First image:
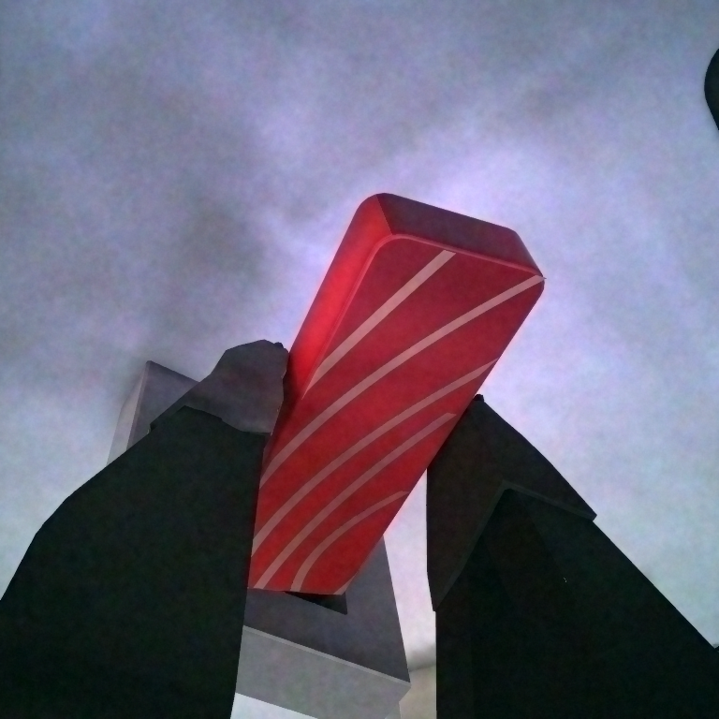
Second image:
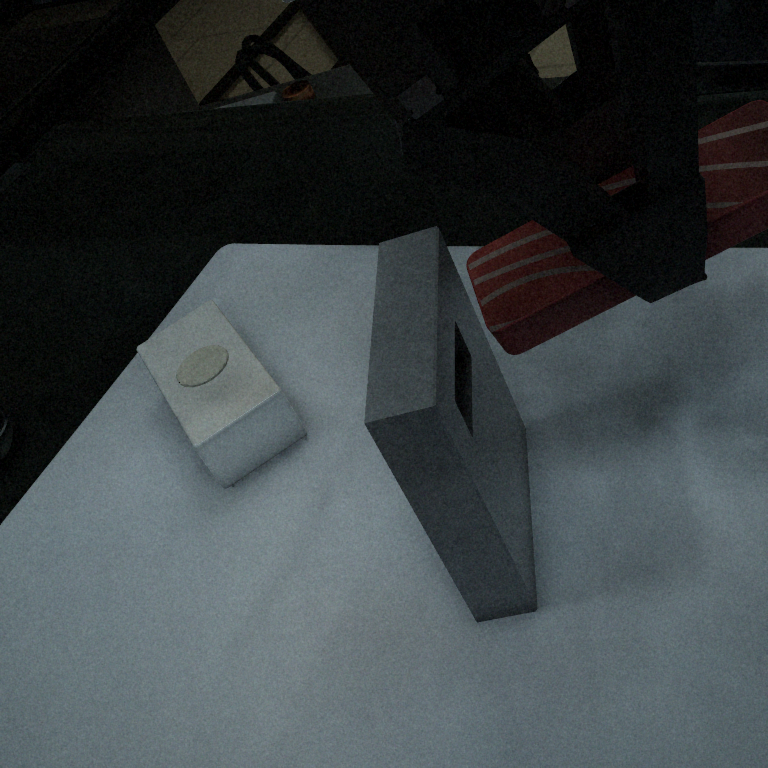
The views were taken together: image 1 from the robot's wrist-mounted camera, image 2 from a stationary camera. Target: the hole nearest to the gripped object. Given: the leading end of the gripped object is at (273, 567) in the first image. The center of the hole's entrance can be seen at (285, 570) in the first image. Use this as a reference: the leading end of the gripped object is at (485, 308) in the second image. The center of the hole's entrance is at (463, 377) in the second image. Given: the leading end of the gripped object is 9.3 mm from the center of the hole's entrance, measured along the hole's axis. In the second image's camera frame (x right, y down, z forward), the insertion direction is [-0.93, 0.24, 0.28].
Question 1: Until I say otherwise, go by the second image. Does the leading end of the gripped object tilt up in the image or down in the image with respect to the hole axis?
Down
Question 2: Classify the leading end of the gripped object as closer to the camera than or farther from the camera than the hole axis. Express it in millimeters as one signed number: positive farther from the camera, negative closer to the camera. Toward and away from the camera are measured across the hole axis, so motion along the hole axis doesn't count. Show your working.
The second image: leading end at (485, 308), hole at (463, 377)
The first image: leading end at (273, 567), hole at (285, 570)
Let g be the gap along the axis, d the offset away from the second image's camera, and s the offset downward in the second image
s ≈ -14.3 mm
In the second image it looks 8.7 mm out along the axis: 0.98 g + 0.21 d + 0.01 s = 8.7
In the first image it looks -2.2 mm across the axis (right is positive): -0.97 d + 0.25 s = -2.2
Solving: g = 9.3 mm, d = -1.4 mm
So: -1.4
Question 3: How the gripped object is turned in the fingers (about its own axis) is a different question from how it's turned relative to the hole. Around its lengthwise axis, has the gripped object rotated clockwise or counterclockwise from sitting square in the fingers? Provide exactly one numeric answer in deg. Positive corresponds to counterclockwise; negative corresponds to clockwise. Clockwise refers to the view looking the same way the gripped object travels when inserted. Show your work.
Across its leading end, its midline runs from (472, 272) to (498, 347)
Square in the fingers, that would run from (477, 278) to (493, 340)
So it's rolled about 11° counterclockwise
So: 11
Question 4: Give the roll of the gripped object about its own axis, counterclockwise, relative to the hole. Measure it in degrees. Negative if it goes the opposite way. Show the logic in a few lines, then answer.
Across its leading end, its midline runs from (472, 272) to (498, 347)
Matched to the hole, that would run from (476, 278) to (493, 341)
So it's rolled about 10° counterclockwise
So: 10
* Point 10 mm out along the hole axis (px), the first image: (310, 536)
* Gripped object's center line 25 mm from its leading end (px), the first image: (324, 476)
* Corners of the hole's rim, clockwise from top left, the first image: (223, 525), (342, 571), (348, 615), (220, 569)
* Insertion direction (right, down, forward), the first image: [-0.52, 0.77, 0.37]
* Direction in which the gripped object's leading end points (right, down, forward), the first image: [-0.40, 0.73, 0.55]
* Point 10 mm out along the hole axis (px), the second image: (504, 367)
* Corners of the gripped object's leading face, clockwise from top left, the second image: (462, 258), (482, 284), (508, 359), (488, 334)
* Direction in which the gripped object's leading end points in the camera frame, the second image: [-0.86, 0.44, 0.27]
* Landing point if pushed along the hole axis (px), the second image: (446, 318)
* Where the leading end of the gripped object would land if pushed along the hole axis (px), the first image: (249, 601)
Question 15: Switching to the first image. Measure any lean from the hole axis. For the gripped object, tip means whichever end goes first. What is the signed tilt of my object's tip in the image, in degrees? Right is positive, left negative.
4°
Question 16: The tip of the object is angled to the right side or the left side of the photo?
It is angled to the right side.
